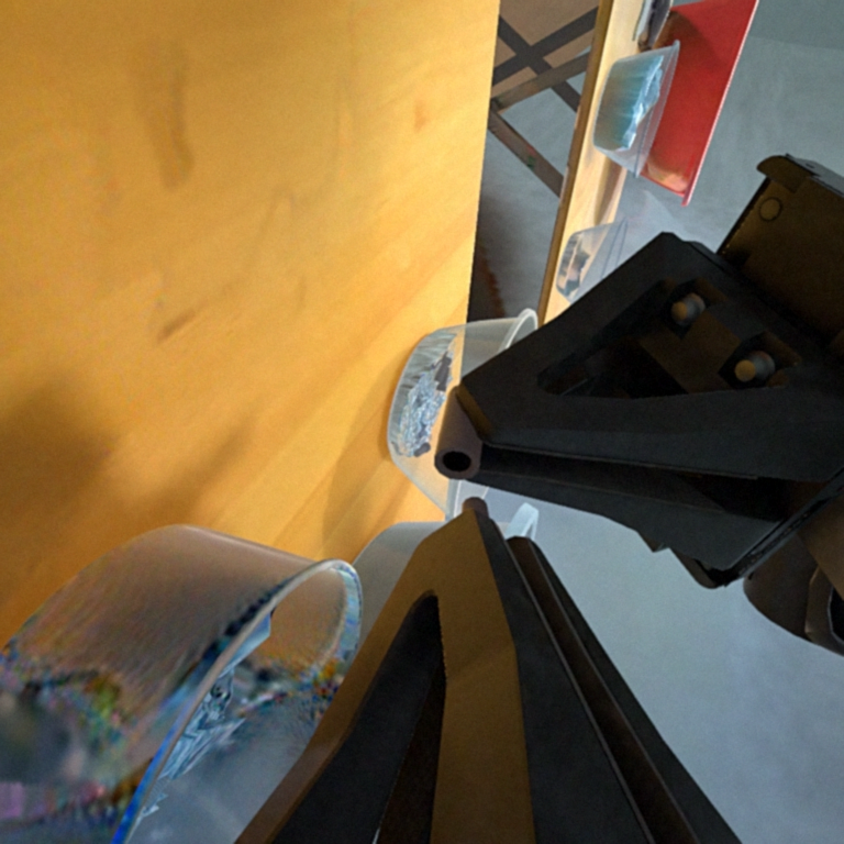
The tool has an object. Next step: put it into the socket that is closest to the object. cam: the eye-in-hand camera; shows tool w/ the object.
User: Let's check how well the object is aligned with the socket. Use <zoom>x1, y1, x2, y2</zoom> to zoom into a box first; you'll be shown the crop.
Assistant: <zoom>420, 410, 530, 520</zoom>
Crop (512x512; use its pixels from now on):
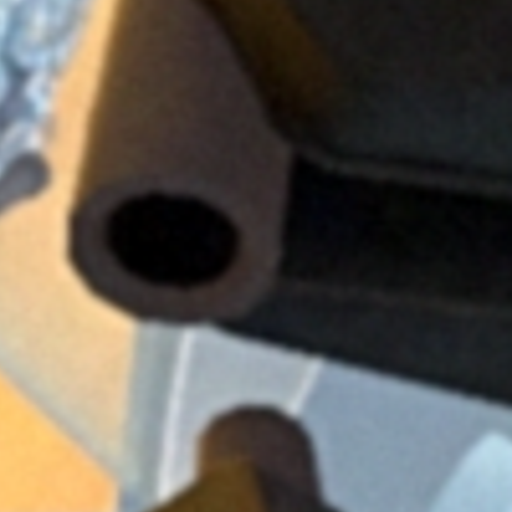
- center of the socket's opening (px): (170, 251)
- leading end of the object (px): (253, 451)
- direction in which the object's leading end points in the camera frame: [0.03, -0.47, 0.88]
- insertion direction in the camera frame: [0.17, -0.62, 0.77]
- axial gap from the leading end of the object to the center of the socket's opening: 7.2 mm
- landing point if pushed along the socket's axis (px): (272, 321)
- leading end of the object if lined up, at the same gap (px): (146, 380)
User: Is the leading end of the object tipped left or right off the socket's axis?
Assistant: left
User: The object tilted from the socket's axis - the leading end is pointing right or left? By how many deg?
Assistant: 7° left
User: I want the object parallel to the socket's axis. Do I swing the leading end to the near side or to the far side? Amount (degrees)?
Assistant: 11° to the near side
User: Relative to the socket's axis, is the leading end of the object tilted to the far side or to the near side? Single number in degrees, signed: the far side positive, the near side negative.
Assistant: 11
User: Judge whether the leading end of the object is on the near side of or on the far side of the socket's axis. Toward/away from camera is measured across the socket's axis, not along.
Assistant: far side
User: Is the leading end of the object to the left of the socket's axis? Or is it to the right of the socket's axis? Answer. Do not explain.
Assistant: right
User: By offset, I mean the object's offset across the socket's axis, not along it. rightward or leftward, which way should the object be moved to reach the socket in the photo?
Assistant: leftward
